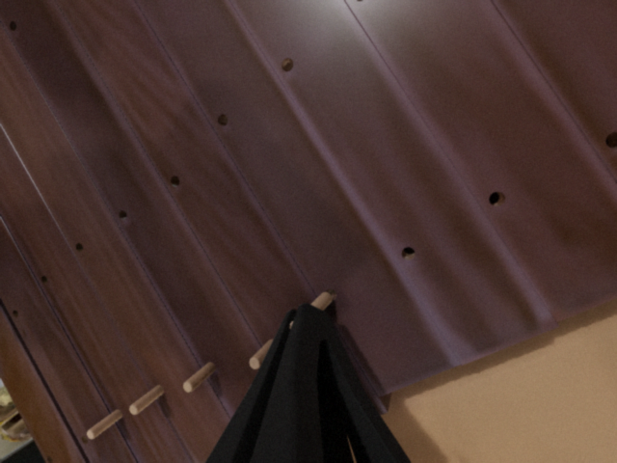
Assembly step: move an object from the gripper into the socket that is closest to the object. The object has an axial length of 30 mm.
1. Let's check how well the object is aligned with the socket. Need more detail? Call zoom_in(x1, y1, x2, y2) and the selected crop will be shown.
zoom_in(290, 250, 390, 350)
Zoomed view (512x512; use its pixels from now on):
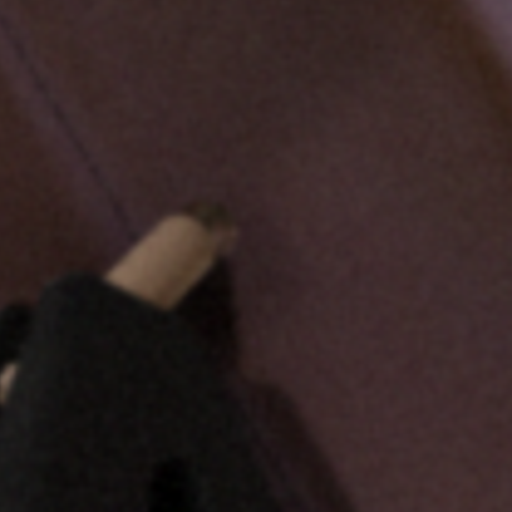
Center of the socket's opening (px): (207, 229)
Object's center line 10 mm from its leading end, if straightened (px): (154, 280)
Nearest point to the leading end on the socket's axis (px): (202, 234)
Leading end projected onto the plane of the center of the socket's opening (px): (192, 237)
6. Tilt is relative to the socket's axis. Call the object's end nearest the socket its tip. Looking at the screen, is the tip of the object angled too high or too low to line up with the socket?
Too high
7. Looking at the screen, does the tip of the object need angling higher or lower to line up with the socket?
Lower
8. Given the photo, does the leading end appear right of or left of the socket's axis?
Left
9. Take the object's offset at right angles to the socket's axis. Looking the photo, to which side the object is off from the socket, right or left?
Left
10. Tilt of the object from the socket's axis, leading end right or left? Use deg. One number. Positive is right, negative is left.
+7
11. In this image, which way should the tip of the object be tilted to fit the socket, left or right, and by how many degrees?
Left, 7 degrees
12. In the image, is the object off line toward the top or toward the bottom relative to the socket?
Toward the bottom
